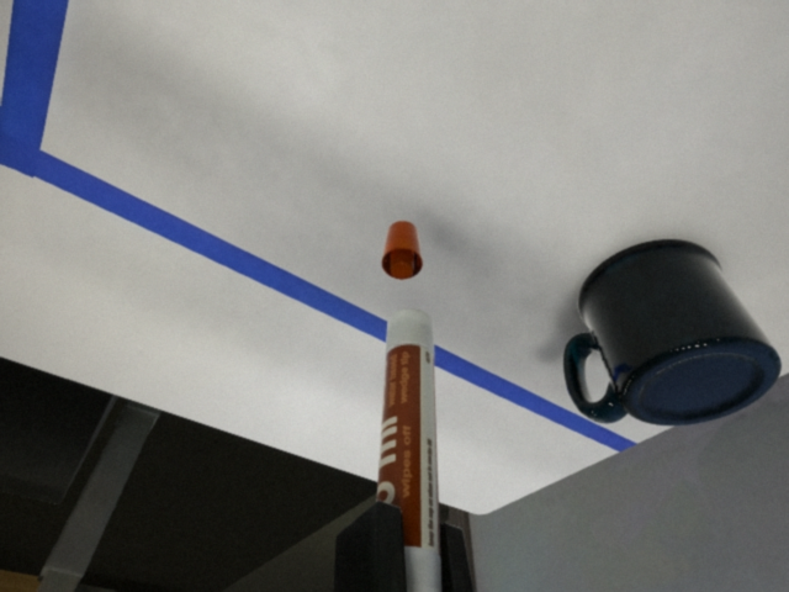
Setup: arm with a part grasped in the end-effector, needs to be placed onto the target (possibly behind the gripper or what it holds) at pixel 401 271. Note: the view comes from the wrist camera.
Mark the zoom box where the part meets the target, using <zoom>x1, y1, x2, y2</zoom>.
<zoom>300, 230, 490, 420</zoom>
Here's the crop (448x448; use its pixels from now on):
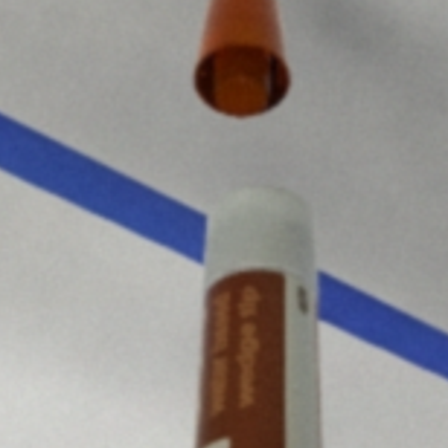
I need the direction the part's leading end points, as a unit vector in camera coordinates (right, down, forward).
[0.04, -0.69, 0.72]
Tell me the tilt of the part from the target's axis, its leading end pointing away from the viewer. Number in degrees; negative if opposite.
0
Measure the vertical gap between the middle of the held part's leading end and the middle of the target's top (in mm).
33.0 mm
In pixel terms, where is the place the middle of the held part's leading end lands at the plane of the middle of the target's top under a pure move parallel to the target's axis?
[261, 90]
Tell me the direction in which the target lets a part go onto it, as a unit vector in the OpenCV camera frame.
[0.02, -0.69, 0.72]
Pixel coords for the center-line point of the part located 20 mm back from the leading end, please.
[259, 320]
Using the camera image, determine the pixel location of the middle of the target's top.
[241, 99]
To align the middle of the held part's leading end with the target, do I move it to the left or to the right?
left
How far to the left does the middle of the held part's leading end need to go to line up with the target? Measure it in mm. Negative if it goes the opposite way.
3.6
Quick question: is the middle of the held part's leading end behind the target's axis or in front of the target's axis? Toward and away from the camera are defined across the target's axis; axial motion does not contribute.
in front
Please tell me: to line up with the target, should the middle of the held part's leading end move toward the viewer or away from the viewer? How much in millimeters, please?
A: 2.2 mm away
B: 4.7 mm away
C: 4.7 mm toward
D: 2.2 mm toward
A
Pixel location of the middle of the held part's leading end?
[261, 222]
